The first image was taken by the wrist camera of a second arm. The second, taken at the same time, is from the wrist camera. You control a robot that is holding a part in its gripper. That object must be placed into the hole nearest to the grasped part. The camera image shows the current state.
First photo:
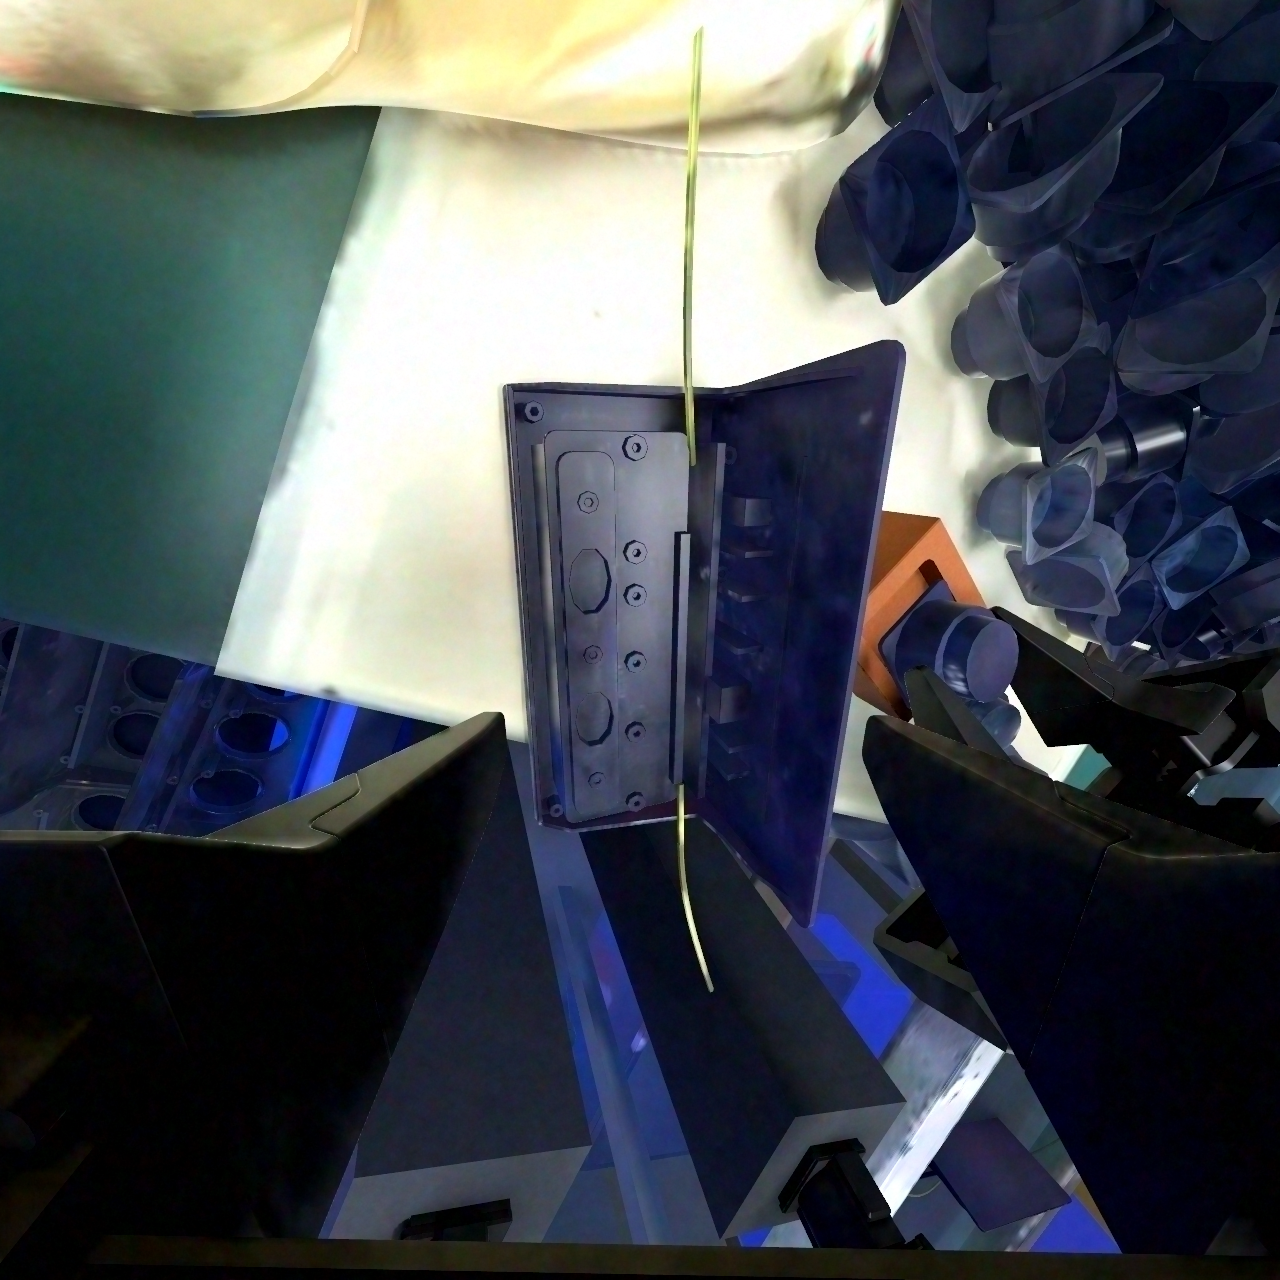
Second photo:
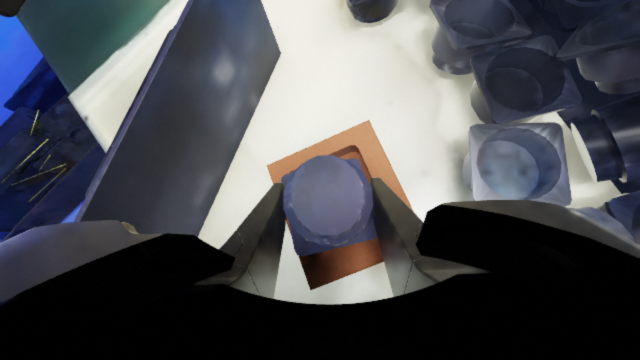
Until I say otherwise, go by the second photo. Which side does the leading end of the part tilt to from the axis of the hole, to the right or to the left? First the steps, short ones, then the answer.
Leading end at (328, 205)
20 mm back along its center line: (327, 198)
If it were straight, that would be at (321, 200)
The difference has a component of 5.7 px to the right
At about 2.22 px/mm, that's 5.7 / 2.22 = 2.6 mm
Its rear end leans asin(2.6 / 20) = 7° that way, so its leading end points to the left
So: left

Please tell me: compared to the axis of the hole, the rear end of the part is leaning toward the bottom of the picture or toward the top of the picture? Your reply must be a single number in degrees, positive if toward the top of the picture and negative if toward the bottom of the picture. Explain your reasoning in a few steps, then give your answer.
Leading end at (328, 205)
20 mm back along its center line: (327, 198)
If it were straight, that would be at (321, 200)
The difference has a component of 2.6 px toward the top of the picture
At about 2.23 px/mm, that's 2.6 / 2.23 = 1.2 mm
Its rear end leans asin(1.2 / 20) = 3° that way, so its leading end points toward the bottom of the picture
So: 3

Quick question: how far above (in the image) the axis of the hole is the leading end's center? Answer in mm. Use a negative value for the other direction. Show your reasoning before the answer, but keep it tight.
Leading end at (328, 205), hole at (334, 193)
Gap along the axis ≈ 6.0 mm
Pushed straight in, it lands at (330, 207)
Its miss has a component of 13.0 px toward the bottom of the picture
Scale that way ≈ 1.84 px/mm
Offset = 13.0 / 1.84 = 7.1 mm
So: -7.1

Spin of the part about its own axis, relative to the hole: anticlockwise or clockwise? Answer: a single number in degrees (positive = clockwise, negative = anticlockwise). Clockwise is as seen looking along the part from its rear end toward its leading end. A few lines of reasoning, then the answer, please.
Across its leading end, its midline runs from (288, 215) to (369, 196)
Matched to the hole, that would run from (289, 221) to (367, 190)
So it's rolled about 8° clockwise
So: 8

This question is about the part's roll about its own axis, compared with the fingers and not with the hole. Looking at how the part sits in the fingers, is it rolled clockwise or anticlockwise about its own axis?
anticlockwise
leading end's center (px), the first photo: (924, 645)
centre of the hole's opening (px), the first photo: (915, 625)
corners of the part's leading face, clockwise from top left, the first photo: (939, 575), (967, 646), (909, 712), (875, 644)
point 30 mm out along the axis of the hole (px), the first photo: (978, 648)
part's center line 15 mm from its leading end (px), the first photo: (957, 653)
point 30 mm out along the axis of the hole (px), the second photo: (325, 183)
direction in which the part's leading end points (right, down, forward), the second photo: [0.06, 0.26, 0.96]
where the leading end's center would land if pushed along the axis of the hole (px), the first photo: (913, 641)
